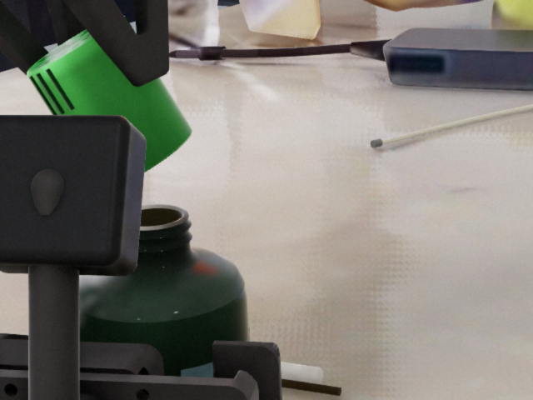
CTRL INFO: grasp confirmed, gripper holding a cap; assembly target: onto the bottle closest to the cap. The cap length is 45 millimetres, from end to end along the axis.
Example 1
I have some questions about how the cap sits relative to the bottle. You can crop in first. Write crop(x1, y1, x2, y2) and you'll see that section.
crop(0, 0, 330, 330)
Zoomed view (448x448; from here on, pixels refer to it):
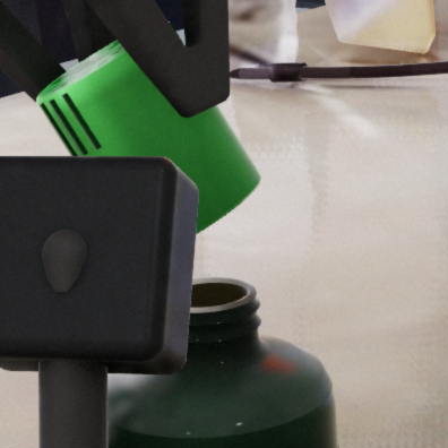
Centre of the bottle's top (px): (206, 292)
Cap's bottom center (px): (198, 215)
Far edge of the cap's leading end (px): (198, 198)
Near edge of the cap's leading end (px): (197, 233)
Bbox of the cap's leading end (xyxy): [134, 174, 261, 257]
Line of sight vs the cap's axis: 79 degrees
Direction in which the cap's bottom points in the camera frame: [0.50, 0.82, 0.26]
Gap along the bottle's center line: 20 mm
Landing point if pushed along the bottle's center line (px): (204, 293)
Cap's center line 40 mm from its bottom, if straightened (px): (185, 55)

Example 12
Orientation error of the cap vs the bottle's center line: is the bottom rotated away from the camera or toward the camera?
Toward

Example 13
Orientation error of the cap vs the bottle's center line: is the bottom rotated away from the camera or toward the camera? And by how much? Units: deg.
Toward, 3 degrees
